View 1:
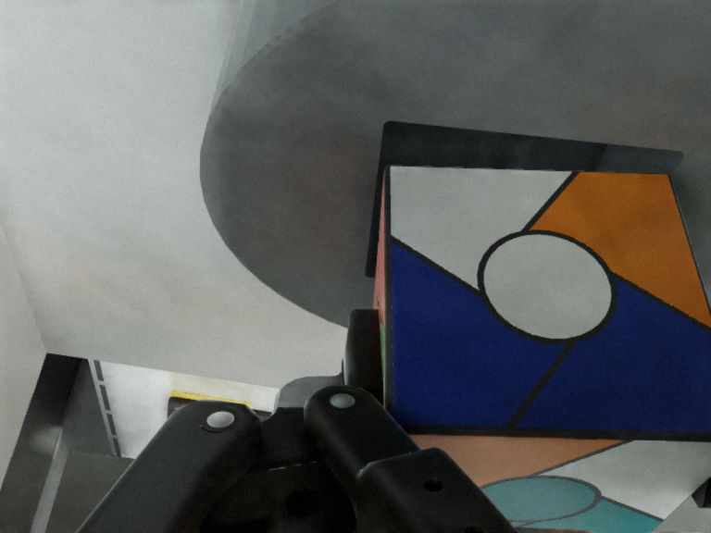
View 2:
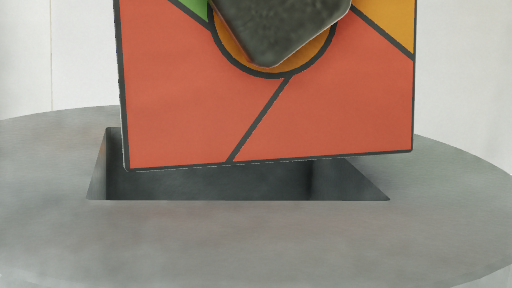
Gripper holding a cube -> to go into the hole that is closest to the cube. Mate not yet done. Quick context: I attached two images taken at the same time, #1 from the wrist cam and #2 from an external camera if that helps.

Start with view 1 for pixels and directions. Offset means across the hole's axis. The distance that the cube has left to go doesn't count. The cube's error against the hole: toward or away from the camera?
Away
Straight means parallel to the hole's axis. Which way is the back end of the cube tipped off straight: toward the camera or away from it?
The back end is tipped toward the camera.
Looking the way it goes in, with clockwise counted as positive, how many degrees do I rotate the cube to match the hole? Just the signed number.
+2
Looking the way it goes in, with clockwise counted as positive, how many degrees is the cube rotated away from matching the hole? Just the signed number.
-2
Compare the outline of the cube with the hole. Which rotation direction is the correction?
Clockwise
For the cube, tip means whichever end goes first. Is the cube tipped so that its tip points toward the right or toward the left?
Its tip points toward the left.
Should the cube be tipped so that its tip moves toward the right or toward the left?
Its tip should move toward the right.
